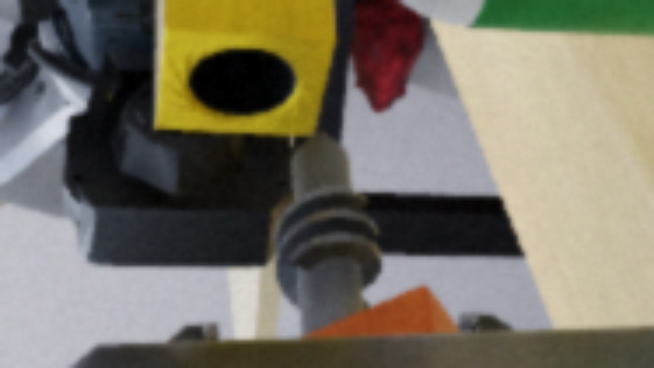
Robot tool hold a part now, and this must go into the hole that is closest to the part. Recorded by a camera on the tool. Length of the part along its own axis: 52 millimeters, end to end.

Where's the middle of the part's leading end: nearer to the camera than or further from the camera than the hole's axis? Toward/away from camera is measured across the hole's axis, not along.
further
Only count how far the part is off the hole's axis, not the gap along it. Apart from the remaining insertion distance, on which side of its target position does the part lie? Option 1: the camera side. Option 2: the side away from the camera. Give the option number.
2
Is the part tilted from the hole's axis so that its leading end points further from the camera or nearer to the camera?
further
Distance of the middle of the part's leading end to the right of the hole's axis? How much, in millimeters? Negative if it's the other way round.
+9.0
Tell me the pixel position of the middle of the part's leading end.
(318, 139)
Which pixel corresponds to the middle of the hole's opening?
(242, 85)
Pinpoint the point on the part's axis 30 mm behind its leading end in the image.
(331, 310)
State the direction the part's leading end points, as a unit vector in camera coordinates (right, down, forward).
[-0.08, -0.64, 0.76]
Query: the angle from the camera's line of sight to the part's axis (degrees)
38°
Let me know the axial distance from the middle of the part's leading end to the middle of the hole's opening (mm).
2.9 mm
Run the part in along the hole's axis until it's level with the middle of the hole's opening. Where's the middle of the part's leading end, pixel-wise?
(317, 120)
